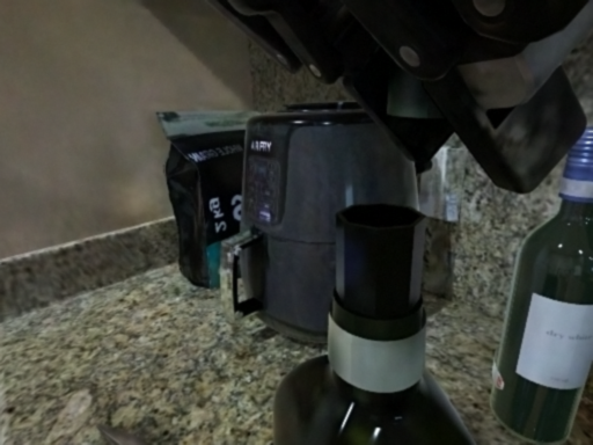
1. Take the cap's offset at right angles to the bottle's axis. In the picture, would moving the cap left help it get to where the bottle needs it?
Yes
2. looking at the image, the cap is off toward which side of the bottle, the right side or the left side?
the right side
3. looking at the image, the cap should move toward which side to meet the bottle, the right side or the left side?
the left side
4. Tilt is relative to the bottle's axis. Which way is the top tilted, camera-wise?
Toward the camera.
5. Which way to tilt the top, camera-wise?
Away from the camera.
